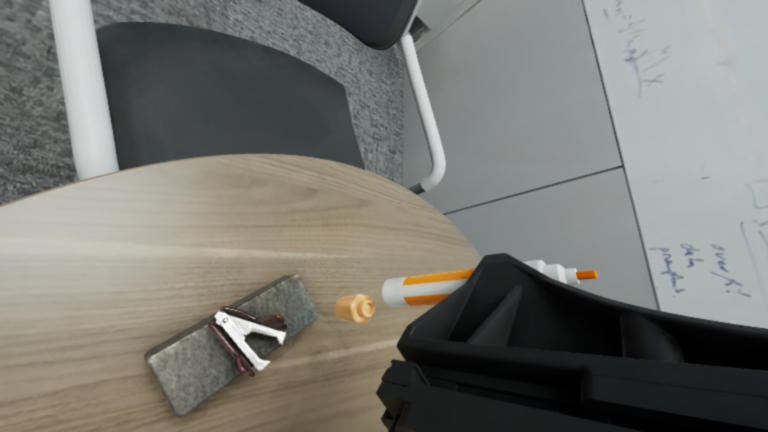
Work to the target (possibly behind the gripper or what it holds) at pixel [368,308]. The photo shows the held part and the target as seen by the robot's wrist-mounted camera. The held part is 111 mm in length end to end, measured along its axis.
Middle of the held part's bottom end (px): (390, 292)
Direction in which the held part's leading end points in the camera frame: [-0.76, 0.23, 0.61]
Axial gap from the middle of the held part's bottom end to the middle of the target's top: 12 mm
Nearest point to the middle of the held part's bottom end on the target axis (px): (380, 308)
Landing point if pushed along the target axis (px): (378, 293)
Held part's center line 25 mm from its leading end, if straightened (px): (419, 291)

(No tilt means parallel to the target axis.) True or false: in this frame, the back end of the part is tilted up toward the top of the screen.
True

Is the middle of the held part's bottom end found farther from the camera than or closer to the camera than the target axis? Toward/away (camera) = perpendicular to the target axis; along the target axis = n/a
Farther

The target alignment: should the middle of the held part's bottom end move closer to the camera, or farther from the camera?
Closer

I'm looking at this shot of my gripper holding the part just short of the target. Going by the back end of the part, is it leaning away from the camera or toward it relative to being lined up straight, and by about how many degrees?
Away from the camera, 8°

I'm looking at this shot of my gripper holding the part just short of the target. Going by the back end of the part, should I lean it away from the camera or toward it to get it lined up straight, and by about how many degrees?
Toward the camera, 8°

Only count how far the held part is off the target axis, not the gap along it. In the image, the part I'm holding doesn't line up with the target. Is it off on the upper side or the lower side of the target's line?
upper

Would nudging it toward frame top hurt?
Yes
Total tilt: 9°
